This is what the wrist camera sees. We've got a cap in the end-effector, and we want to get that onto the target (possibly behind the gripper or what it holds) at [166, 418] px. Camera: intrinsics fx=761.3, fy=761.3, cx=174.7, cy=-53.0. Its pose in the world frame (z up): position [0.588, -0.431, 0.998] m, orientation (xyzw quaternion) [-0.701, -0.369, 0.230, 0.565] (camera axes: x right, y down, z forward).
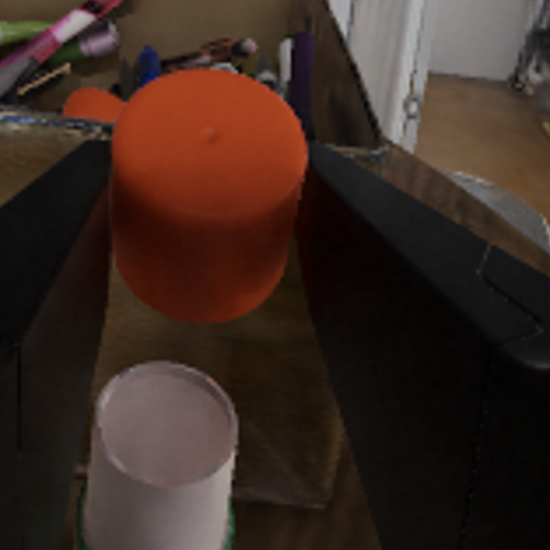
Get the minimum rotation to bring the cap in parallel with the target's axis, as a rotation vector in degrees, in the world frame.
[-16, -16, 0]
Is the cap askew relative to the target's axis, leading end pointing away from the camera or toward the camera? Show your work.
If it were straight, the cap would be seen about 55° from end-on
It's seen about 32° from end-on
Its tail end leans 55 - 32 = 23° toward the camera, so its leading end points away from the camera
Answer: Away
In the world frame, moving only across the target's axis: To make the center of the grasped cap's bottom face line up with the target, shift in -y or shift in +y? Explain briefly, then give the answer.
Move right ≈ -1.8 mm, along [0.70, 0.72, 0.00]
Move away from the camera ≈ -0.3 mm, along [-0.72, 0.70, 0.00]
y: -1.8 × 0.72 + -0.3 × 0.7 = -1.5 mm
Answer: -y
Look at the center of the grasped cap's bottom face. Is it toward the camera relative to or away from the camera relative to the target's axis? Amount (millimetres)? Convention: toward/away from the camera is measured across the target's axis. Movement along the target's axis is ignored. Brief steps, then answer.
Leading end at [199, 236], target at [166, 418]
Gap along the axis ≈ 33.4 mm
Pushed straight on, it lands at [177, 418]
Its miss has a component of 1.7 px away from the camera
Scale that way ≈ 5.36 px/mm
Offset = 1.7 / 5.36 = 0.3 mm
Answer: Away, 0.3 mm
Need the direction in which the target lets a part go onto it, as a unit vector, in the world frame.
[0.00, 0.00, -1.00]
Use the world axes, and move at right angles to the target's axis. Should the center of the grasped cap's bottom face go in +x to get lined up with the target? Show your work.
Move right ≈ -1.8 mm, along [0.70, 0.72, 0.00]
Move away from the camera ≈ -0.3 mm, along [-0.72, 0.70, 0.00]
x: -1.8 × 0.7 + -0.3 × -0.72 = -1.0 mm
Answer: No
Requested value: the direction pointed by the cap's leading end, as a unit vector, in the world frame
[-0.27, 0.27, -0.92]
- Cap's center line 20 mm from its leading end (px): [208, 150]
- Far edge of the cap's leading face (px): [206, 164]
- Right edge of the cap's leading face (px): [287, 248]
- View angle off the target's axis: 44 degrees
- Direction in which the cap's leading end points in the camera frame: [-0.04, 0.80, 0.60]
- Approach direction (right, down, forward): [-0.09, 0.96, 0.26]
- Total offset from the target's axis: 1.9 mm
